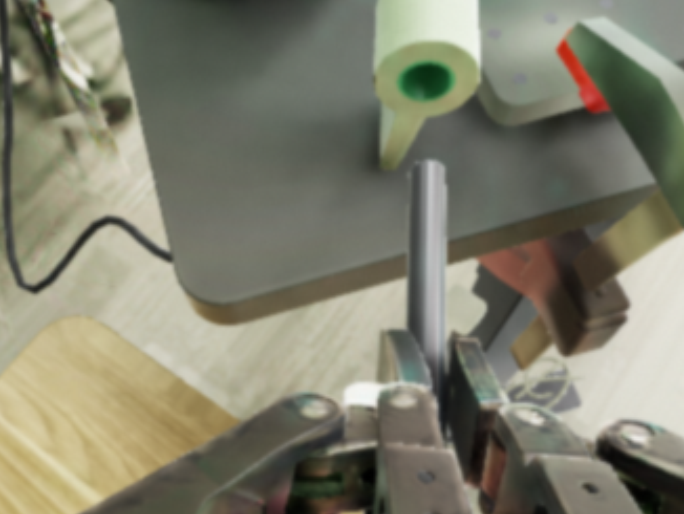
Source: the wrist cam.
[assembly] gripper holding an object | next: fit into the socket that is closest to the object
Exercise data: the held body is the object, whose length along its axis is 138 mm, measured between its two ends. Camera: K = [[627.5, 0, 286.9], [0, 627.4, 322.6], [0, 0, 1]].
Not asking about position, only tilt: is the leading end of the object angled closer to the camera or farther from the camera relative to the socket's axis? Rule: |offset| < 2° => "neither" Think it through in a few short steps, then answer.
Leading end at (426, 168)
50 mm back along its center line: (426, 311)
If it were straight, that would be at (427, 313)
The difference has a component of 1.2 px closer to the camera
At about 1.41 px/mm, that's 1.2 / 1.41 = 0.9 mm
Its rear end leans asin(0.9 / 50) = 1° that way, so its leading end points farther from the camera
Final answer: neither
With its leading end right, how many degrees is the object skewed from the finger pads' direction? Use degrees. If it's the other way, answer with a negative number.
1
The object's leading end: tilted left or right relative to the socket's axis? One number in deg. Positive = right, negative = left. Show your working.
Leading end at (426, 168)
50 mm back along its center line: (426, 311)
If it were straight, that would be at (427, 313)
The difference has a component of 0.4 px left
At about 3.59 px/mm, that's 0.4 / 3.59 = 0.1 mm
Its rear end leans asin(0.1 / 50) = 0° that way
Final answer: 0
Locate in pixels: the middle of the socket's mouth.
(426, 82)
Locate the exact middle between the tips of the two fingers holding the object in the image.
(428, 371)
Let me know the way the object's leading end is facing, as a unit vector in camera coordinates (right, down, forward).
[0.09, -0.91, 0.39]
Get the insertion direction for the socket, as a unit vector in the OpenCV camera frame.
[0.08, -0.92, 0.38]
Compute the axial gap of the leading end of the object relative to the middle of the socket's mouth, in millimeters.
35.6
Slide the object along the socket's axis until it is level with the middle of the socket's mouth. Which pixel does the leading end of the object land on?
(426, 81)
